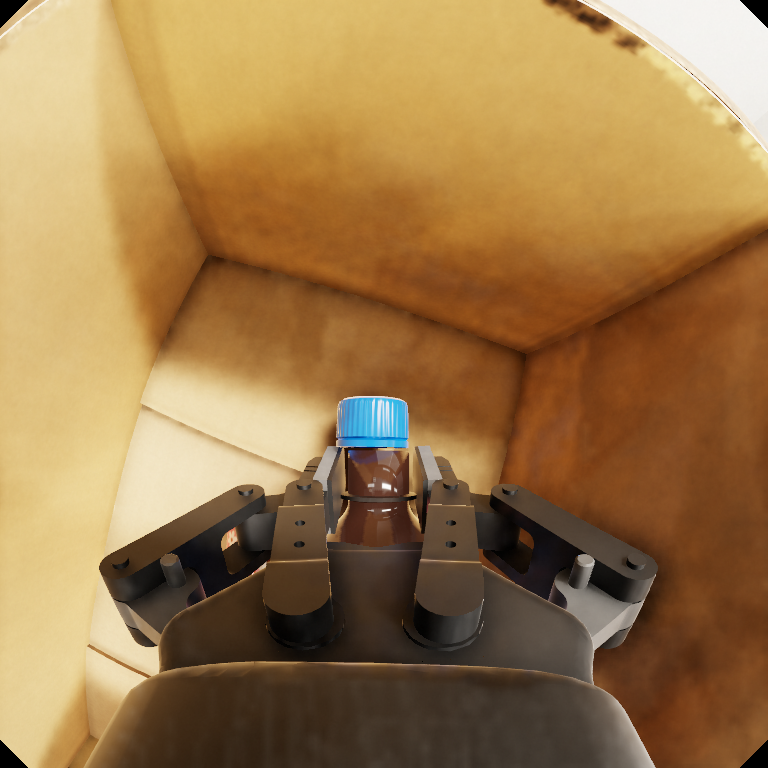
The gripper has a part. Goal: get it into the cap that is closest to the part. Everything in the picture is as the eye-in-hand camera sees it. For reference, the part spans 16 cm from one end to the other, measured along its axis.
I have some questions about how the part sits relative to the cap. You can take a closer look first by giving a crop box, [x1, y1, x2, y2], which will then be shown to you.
[290, 420, 440, 570]
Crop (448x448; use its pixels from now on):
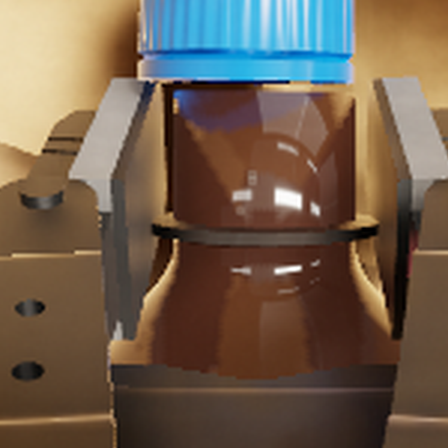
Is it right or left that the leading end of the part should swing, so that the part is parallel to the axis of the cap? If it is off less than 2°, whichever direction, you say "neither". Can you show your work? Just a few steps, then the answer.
Leading end at [265, 92]
30 mm back along its center line: [264, 304]
If it were straight, that would be at [262, 304]
The difference has a component of 1.7 px right
At about 7.21 px/mm, that's 1.7 / 7.21 = 0.2 mm
Its rear end leans asin(0.2 / 30) = 0° that way
So: neither
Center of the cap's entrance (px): [245, 82]
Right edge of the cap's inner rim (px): [339, 83]
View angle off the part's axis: 89°
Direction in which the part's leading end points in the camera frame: [0.00, -0.98, 0.20]
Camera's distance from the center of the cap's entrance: 15.1 cm
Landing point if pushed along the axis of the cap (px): [265, 82]
